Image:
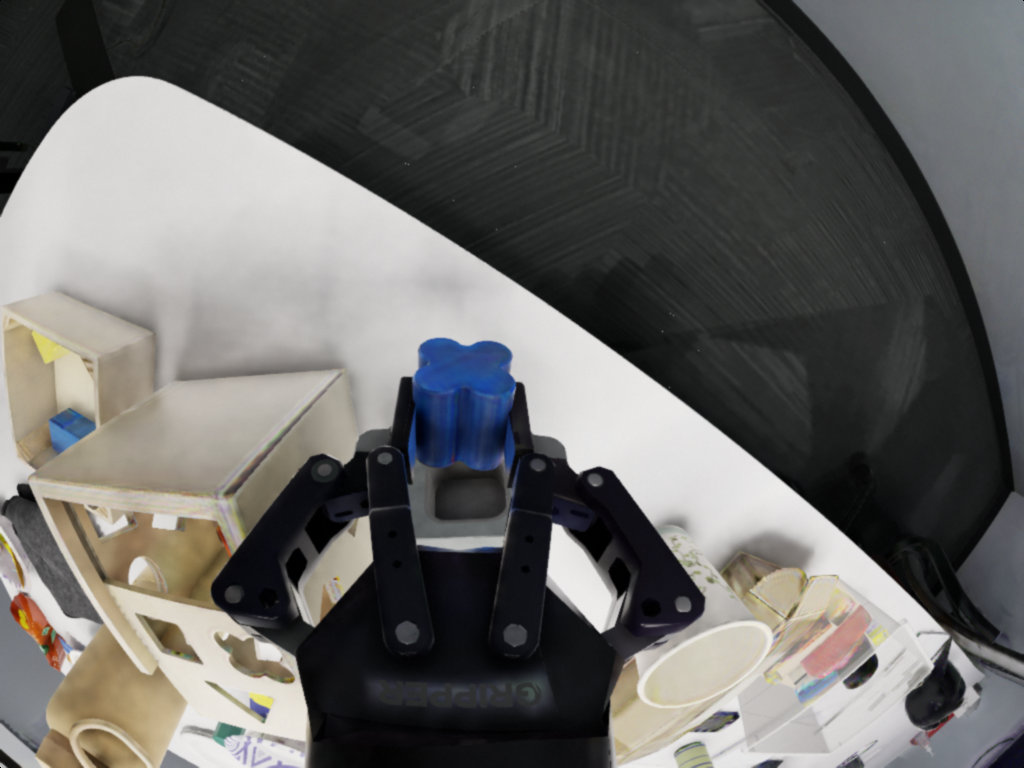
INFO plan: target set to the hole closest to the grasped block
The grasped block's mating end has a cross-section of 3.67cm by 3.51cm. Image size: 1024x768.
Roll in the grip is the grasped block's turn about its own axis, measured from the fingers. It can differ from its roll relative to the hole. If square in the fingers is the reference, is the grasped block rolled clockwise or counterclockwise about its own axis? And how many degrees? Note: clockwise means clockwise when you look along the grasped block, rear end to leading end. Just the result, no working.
1° clockwise

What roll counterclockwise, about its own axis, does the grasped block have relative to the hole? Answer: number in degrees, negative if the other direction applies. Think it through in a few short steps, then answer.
Across its leading end, its midline runs from [416, 437] to [502, 441]
Matched to the hole, that would run from [416, 438] to [502, 441]
So it's rolled about 1° clockwise
So: -1

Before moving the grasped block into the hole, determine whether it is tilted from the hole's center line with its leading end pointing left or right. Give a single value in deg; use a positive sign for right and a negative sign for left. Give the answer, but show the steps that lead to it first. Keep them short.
Leading end at [459, 439]
30 mm back along its center line: [462, 384]
If it were straight, that would be at [451, 390]
The difference has a component of 11.8 px right
At about 2.64 px/mm, that's 11.8 / 2.64 = 4.5 mm
Its rear end leans asin(4.5 / 30) = 9° that way, so its leading end points left
So: -9

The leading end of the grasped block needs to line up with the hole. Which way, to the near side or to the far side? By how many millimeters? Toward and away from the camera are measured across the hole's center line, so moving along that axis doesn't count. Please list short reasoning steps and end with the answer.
Leading end at [459, 439], hole at [466, 487]
Gap along the axis ≈ 34.3 mm
Pushed straight in, it lands at [466, 483]
Its miss has a component of 3.7 px to the far side
Scale that way ≈ 1.73 px/mm
Offset = 3.7 / 1.73 = 2.1 mm
So: 2.1 mm to the near side

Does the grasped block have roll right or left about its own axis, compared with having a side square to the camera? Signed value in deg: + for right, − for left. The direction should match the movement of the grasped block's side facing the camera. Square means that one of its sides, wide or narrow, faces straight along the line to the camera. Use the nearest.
+1
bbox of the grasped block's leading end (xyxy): [412, 410, 504, 472]
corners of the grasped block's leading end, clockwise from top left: [420, 410], [500, 414], [504, 472], [412, 468]
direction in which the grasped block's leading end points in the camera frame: [-0.12, 0.78, 0.61]
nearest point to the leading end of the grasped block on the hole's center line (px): [459, 443]
